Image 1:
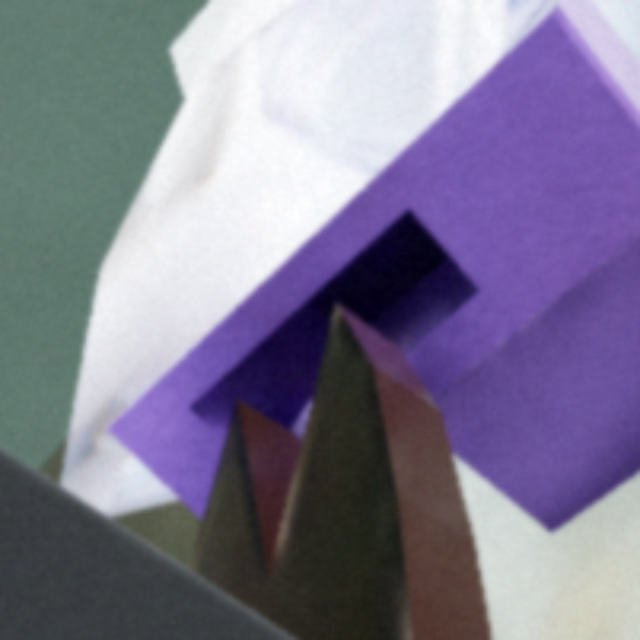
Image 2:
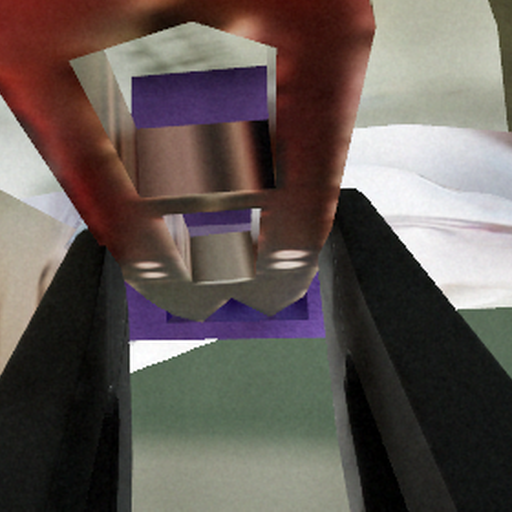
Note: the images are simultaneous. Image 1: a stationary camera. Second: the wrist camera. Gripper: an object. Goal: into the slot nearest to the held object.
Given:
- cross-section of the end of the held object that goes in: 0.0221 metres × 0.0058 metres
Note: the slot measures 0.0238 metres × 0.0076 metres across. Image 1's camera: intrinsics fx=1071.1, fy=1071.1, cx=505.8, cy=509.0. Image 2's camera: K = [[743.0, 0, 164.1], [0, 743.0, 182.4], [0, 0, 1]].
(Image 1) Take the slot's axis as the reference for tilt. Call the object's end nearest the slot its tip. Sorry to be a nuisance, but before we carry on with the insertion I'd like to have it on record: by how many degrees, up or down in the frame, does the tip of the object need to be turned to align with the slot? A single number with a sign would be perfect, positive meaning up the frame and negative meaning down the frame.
-19°
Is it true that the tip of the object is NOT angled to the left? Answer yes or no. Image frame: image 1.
no
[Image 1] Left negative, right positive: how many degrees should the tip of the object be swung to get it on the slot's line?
11°
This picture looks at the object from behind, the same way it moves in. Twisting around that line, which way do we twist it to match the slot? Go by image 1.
Clockwise.
